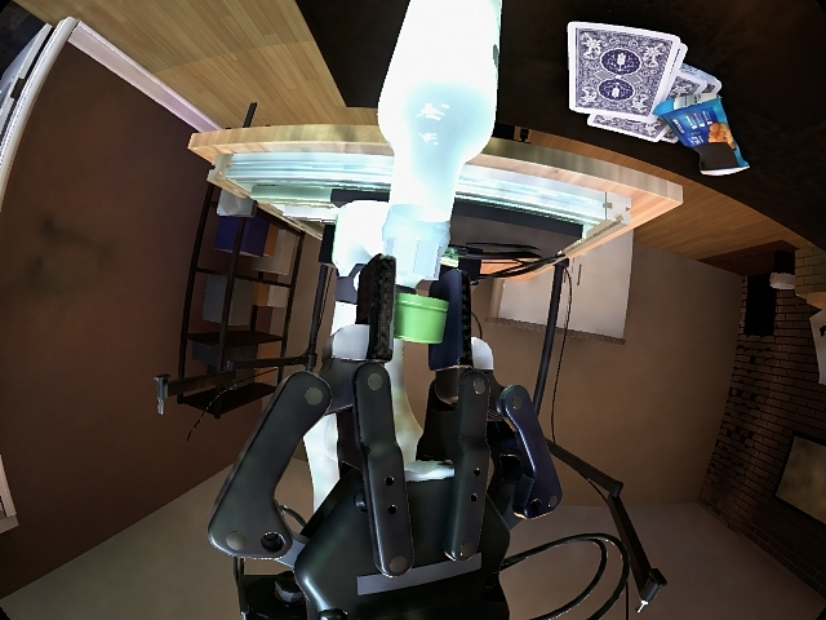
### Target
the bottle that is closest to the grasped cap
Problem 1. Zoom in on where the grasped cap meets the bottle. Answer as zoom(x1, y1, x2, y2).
zoom(340, 260, 470, 390)
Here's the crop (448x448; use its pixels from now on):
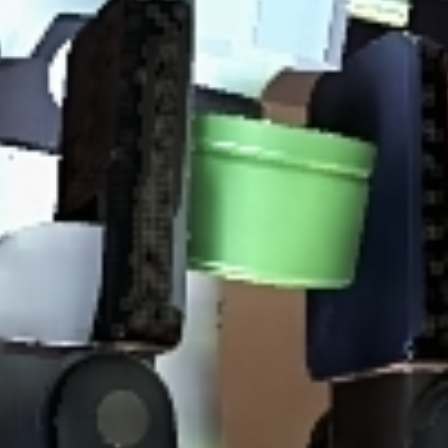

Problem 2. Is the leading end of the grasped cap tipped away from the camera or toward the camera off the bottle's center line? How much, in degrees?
Away, 1 degree

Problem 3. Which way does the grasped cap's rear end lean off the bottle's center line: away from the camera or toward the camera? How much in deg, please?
Toward, 1 degree

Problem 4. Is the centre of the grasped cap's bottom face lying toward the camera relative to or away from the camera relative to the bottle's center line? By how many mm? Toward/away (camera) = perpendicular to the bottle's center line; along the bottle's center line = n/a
Can't tell exactly from this view: somewhere between 1.0 mm toward and 21.0 mm away. I'd look again from closer, or from another side.
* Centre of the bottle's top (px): (238, 52)
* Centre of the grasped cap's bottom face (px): (253, 125)
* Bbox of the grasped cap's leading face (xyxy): [131, 103, 375, 146]
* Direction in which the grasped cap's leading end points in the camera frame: [0.16, -0.99, 0.00]
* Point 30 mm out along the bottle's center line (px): (194, 324)

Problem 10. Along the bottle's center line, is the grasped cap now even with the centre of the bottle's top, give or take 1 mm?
No
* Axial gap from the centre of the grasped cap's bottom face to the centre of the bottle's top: 7.4 mm
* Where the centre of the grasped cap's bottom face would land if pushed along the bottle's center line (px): (264, 59)
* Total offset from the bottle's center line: 4.1 mm
